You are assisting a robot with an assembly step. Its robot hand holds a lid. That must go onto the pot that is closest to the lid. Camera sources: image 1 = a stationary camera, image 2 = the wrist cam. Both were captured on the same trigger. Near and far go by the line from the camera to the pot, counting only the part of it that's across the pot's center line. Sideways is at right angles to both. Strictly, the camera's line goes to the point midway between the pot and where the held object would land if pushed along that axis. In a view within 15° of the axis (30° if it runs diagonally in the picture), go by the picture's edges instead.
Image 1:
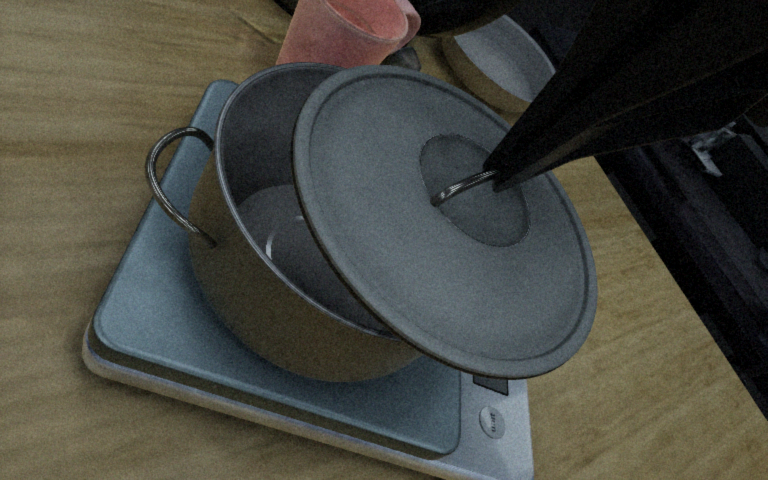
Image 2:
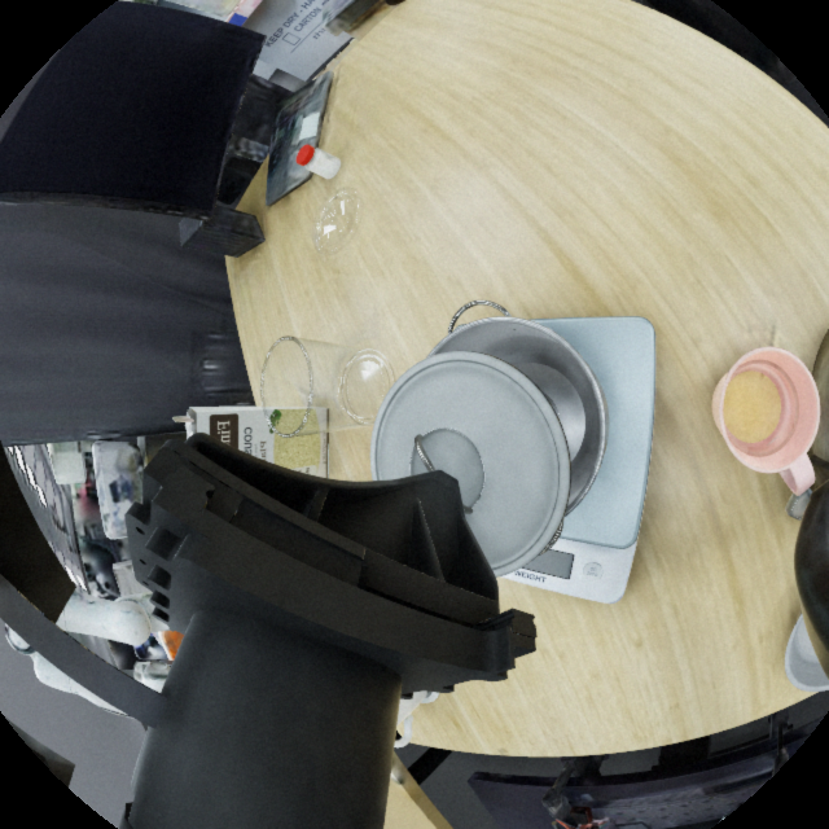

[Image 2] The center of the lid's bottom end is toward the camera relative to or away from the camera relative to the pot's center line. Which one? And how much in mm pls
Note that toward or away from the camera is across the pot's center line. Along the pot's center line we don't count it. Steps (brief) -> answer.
Image 2: leading end at (457,469), pot at (492,428)
Image 1: leading end at (455,207), pot at (382,186)
Let g be the gap along the axis, d the offset away from image 2's camera, and s the offset downward in image 2
s ≈ 15.7 mm
In image 2 it looks 21.9 mm out along the axis: 0.44 g + 0.9 d - 0.09 s = 21.9
In image 1 it looks 10.9 mm out along the axis: 0.77 g - 0.47 d + 0.43 s = 10.9
Solving: g = 16.3 mm, d = 17.9 mm
=> Away, 17.9 mm
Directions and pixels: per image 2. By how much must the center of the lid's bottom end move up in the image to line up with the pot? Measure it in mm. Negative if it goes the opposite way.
15.7
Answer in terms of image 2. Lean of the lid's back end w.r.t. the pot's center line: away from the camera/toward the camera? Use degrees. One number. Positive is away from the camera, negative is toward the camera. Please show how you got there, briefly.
If it were straight, the lid would be seen about 33° from end-on
It's seen about 34° from end-on
Its back end leans 34 - 33 = 1° away from the camera, so its leading end points toward the camera
=> 1
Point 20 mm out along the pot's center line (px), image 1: (412,151)
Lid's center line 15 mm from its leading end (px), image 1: (483,182)
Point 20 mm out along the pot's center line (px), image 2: (475,432)
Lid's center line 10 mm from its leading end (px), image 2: (446,472)
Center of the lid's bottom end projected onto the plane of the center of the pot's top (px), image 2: (472,464)
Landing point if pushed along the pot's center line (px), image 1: (428,233)
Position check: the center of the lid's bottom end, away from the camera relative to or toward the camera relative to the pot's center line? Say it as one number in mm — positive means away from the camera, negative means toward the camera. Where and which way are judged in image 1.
-0.9
